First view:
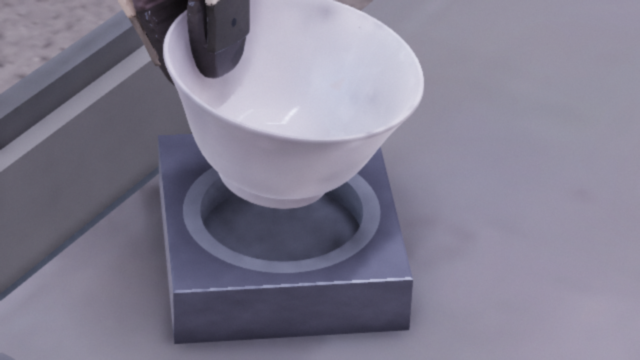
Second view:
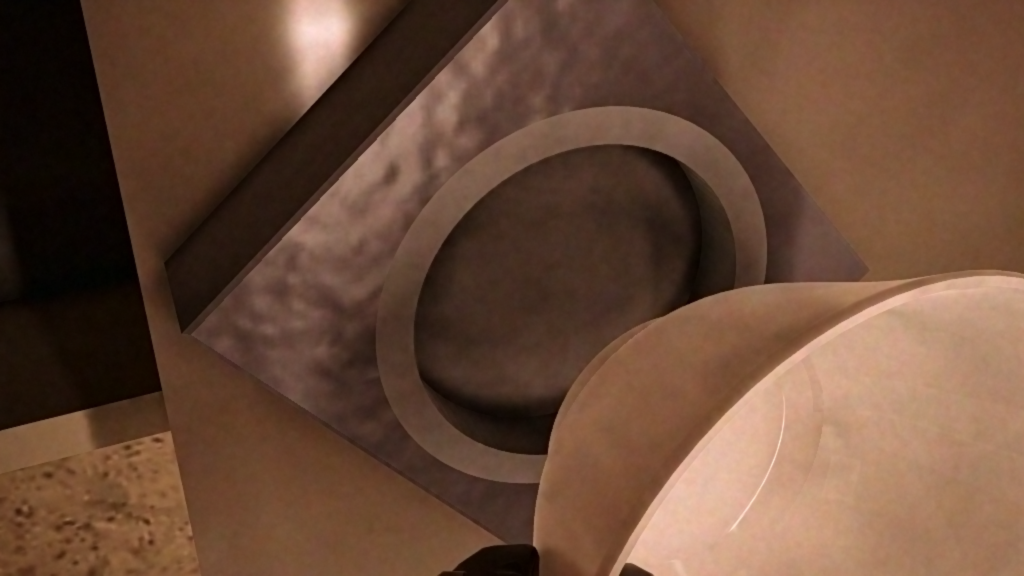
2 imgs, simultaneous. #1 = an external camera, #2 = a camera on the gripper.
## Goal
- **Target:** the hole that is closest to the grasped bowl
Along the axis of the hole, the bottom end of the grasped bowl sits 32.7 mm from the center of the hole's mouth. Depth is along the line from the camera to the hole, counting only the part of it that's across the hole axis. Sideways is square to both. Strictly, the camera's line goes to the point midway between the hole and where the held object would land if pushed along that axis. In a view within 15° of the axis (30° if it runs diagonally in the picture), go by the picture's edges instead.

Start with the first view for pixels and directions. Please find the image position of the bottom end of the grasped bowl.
[273, 173]

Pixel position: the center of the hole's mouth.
[281, 209]

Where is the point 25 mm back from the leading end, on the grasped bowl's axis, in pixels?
[281, 133]

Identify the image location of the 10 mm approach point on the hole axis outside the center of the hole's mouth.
[282, 193]

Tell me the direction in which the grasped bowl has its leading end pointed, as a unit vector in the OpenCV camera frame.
[-0.16, 0.79, 0.59]

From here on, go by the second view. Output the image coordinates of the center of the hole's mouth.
[582, 309]

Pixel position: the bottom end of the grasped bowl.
[657, 429]

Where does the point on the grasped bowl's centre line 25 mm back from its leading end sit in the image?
[726, 486]

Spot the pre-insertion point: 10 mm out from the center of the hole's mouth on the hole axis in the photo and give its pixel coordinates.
[600, 330]

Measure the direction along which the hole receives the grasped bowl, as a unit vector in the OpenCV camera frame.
[-0.36, -0.46, 0.81]

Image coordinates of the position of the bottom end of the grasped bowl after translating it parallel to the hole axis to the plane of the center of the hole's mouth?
[595, 353]

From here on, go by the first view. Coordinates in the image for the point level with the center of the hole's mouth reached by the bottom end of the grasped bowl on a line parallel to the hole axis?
[272, 225]

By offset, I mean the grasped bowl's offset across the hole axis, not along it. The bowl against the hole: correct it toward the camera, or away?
away

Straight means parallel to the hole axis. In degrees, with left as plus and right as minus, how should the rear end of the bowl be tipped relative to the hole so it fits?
+7.7°
